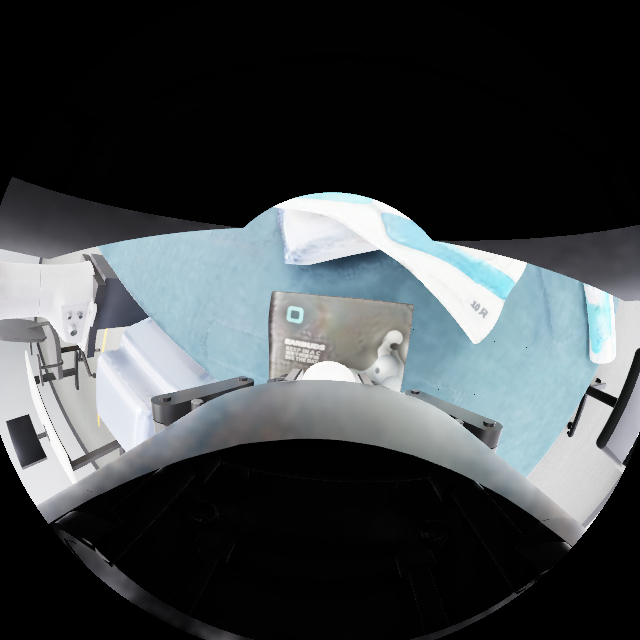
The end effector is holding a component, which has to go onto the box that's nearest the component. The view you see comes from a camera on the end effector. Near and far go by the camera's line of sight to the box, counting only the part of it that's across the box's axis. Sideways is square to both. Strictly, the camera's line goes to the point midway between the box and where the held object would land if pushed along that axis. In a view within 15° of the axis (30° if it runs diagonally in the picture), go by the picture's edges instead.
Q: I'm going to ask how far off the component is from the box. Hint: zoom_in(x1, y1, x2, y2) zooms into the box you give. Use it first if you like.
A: zoom_in(170, 280, 440, 550)
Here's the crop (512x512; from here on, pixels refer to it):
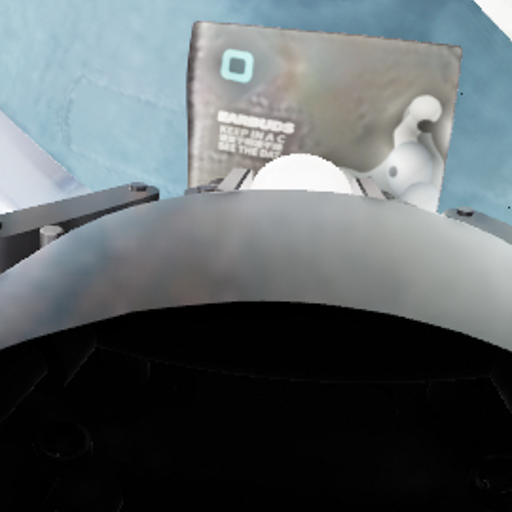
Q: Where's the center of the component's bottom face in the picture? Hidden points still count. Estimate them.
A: (300,200)
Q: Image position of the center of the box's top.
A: (307,158)
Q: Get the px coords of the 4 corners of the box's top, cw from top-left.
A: (190,17), (464,45), (420,288), (176,242)
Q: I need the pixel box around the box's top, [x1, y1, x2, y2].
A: [176, 17, 464, 288]
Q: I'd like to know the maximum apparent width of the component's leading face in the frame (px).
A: 103
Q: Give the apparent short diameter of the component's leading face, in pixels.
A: 87
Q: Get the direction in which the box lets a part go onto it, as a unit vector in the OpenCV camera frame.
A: [0.22, -0.06, 0.97]
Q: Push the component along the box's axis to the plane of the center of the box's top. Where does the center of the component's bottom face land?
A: (305,192)
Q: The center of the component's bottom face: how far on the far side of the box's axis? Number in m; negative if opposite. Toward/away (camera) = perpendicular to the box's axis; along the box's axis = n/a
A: +0.0128
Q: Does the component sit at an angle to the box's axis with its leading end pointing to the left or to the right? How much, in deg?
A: 13 degrees left
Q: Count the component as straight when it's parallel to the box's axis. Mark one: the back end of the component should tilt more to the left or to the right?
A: left
